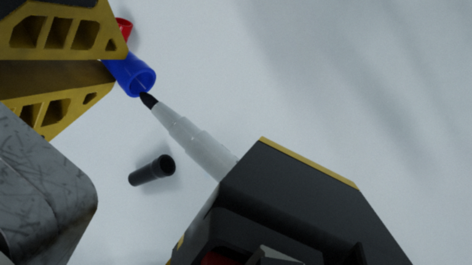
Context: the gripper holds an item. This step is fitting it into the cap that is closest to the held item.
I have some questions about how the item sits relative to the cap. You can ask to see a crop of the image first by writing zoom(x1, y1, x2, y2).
zoom(90, 40, 190, 140)
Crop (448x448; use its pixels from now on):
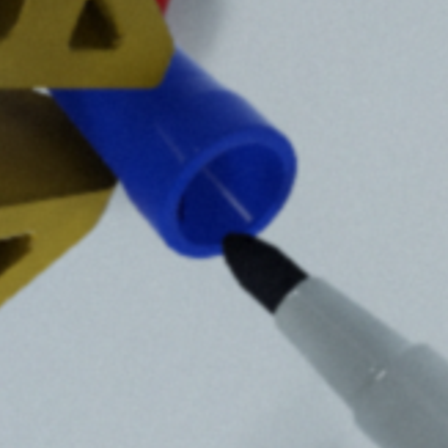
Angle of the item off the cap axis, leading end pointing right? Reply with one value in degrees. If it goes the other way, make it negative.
-4.9
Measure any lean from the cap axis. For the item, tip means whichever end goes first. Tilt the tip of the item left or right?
Right
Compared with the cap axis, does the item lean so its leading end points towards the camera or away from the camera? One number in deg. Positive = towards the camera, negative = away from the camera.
13.7
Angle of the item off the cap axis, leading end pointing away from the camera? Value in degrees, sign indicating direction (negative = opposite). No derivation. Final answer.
-13.7
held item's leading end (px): (225, 237)
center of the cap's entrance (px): (231, 195)
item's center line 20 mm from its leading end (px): (393, 385)
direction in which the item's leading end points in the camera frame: [-0.74, -0.64, 0.21]
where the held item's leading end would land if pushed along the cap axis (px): (207, 218)
